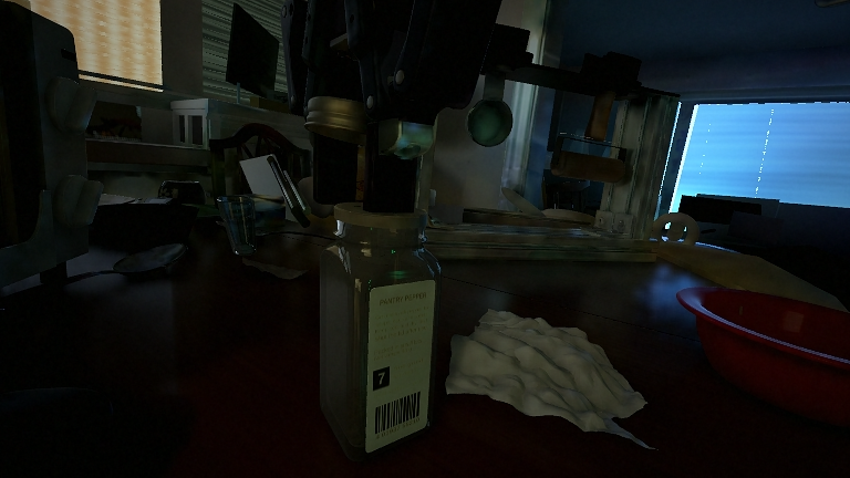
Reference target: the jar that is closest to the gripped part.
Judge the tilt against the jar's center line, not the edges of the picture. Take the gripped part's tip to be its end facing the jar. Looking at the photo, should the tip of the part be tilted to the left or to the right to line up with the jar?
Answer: To the right.

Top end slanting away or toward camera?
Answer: away

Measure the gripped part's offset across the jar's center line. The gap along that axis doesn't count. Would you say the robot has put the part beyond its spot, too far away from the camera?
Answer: Yes

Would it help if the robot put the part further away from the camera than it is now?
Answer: No

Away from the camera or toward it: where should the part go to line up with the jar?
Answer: Toward it

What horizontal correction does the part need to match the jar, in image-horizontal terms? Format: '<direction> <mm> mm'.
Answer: right 13 mm

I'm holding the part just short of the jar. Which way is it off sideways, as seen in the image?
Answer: Left.
